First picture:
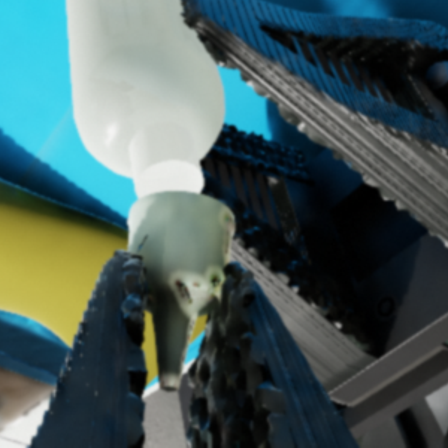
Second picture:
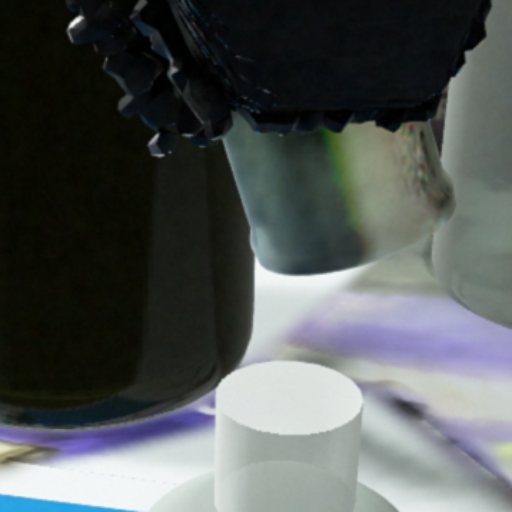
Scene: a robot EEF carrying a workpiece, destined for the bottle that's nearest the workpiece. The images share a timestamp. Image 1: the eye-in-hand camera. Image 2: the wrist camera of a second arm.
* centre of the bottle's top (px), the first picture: (169, 186)
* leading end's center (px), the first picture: (182, 218)
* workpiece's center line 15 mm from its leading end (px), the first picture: (173, 320)
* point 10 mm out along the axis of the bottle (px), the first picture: (179, 233)
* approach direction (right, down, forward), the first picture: [-0.16, -0.72, 0.68]
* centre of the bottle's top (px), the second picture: (289, 395)
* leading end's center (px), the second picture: (355, 228)
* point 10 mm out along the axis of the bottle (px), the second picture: (294, 269)
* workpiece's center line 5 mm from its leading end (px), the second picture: (335, 163)
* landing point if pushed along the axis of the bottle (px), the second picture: (345, 375)
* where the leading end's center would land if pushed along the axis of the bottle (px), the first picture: (170, 160)
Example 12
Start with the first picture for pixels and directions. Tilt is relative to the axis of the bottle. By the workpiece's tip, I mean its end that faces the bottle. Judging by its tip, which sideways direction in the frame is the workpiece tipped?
Right
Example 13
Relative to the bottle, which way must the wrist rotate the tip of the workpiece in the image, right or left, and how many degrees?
Left, 14.4 degrees
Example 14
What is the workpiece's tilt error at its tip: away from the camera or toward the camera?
The tip is off by 12.8° toward the camera.
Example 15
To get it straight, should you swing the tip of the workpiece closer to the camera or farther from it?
farther
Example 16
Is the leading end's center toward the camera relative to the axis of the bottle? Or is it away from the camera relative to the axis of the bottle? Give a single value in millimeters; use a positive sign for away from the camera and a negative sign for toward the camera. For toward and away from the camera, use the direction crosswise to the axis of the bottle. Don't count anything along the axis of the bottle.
-5.3
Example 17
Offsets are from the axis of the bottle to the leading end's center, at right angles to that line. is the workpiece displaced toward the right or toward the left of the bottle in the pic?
toward the right
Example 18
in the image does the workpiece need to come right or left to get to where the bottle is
left
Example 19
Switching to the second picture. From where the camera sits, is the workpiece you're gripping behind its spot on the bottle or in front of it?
Behind
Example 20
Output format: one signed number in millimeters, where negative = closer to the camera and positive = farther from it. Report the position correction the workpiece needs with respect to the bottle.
-3.5
